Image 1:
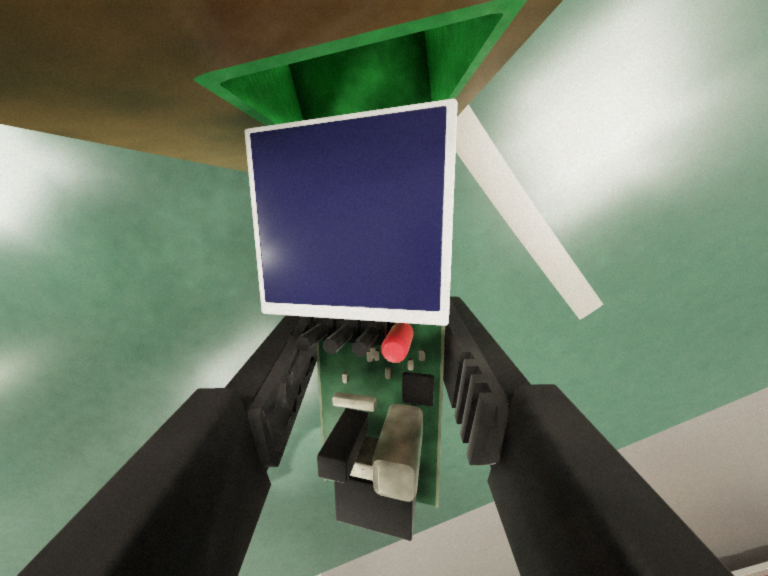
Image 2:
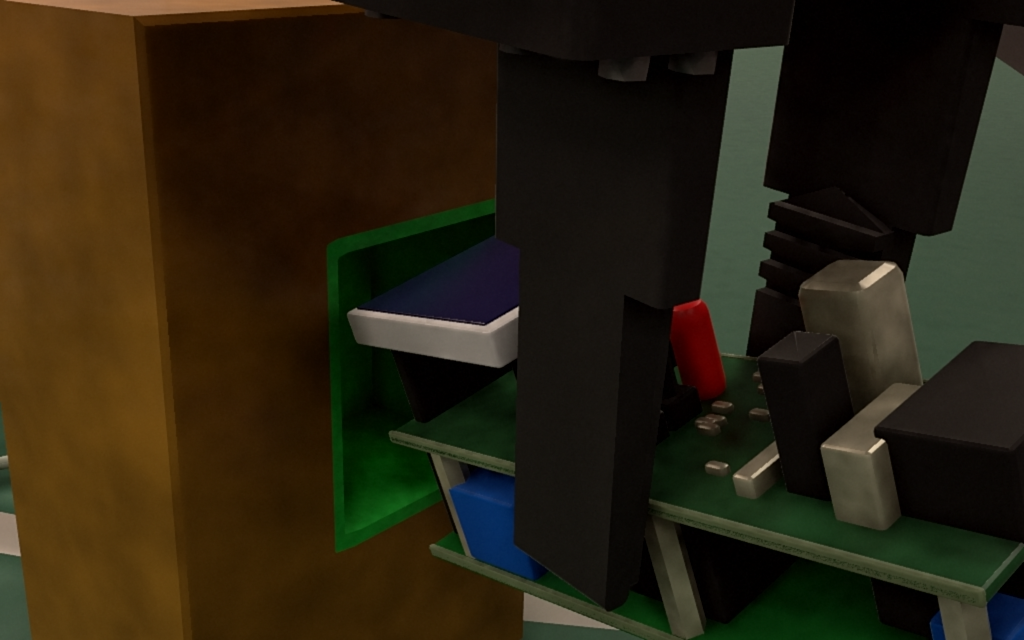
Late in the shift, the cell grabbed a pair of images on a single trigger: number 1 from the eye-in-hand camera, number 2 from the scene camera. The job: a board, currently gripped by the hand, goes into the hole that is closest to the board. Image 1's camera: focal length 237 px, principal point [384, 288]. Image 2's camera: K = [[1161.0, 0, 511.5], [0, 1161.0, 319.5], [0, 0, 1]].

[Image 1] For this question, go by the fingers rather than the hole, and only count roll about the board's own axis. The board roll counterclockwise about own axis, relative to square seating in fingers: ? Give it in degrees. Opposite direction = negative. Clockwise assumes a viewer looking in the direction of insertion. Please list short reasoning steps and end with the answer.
Across its leading end, its midline runs from [307, 167] to [451, 153]
Square in the fingers, that would run from [300, 161] to [448, 160]
So it's rolled about 14° counterclockwise
=> 14

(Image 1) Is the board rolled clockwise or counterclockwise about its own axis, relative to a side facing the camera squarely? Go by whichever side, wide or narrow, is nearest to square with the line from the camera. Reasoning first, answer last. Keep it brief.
Across its leading end, its midline runs from [307, 167] to [451, 153]
Square to the camera, that would run from [299, 160] to [447, 161]
So it's rolled about 15° counterclockwise
=> Counterclockwise

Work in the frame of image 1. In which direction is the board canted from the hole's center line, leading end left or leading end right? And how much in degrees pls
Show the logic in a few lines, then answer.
Leading end at [374, 160]
50 mm back along its center line: [377, 362]
If it were straight, that would be at [407, 342]
The difference has a component of 31.5 px left
At about 3.5 px/mm, that's 31.5 / 3.5 = 9.0 mm
Its back end leans asin(9.0 / 50) = 10° that way, so its leading end points right
=> 10° right

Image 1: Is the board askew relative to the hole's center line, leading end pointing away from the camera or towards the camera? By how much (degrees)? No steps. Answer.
11° away

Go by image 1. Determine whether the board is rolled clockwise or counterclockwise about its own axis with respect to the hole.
Counterclockwise

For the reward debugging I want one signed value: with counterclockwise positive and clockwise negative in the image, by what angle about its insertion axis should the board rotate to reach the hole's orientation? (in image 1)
-13°
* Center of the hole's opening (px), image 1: [366, 109]
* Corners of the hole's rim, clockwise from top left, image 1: [216, 82], [506, 10], [433, 121], [311, 148]
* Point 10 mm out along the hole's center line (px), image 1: [376, 160]
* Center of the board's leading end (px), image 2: [476, 384]
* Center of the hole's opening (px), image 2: [430, 367]
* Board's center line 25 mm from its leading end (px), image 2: [589, 406]
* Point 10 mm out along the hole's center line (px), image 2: [478, 383]
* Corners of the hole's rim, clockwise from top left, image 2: [337, 255], [509, 208], [503, 455], [345, 537]
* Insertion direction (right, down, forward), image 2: [-0.78, -0.23, 0.59]
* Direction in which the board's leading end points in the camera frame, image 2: [-0.64, -0.08, 0.76]
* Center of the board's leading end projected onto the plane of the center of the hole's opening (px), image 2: [428, 368]
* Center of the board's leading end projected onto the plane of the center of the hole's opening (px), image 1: [365, 110]
